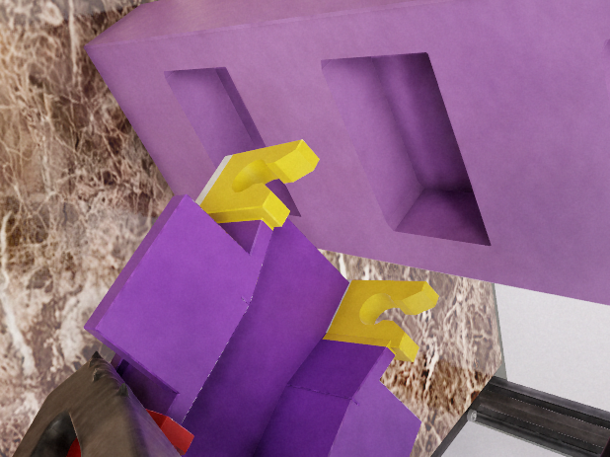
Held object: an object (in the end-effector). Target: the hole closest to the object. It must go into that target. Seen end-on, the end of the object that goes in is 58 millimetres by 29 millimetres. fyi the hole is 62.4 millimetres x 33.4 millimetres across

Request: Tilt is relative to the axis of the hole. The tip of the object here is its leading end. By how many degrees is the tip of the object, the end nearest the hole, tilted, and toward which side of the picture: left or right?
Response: 9° to the left
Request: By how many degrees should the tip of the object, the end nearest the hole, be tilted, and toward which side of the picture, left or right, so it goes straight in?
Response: 9° to the right
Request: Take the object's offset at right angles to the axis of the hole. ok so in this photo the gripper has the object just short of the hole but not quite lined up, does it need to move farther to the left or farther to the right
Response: farther to the right
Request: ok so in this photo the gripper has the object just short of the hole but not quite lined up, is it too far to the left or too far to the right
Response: too far to the left
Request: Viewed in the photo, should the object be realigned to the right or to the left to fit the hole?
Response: Right
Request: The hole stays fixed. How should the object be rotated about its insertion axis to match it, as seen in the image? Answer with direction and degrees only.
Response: clockwise 11 degrees
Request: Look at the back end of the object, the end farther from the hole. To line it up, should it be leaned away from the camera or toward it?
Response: Toward it
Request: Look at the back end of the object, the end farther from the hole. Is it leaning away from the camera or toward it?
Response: Away
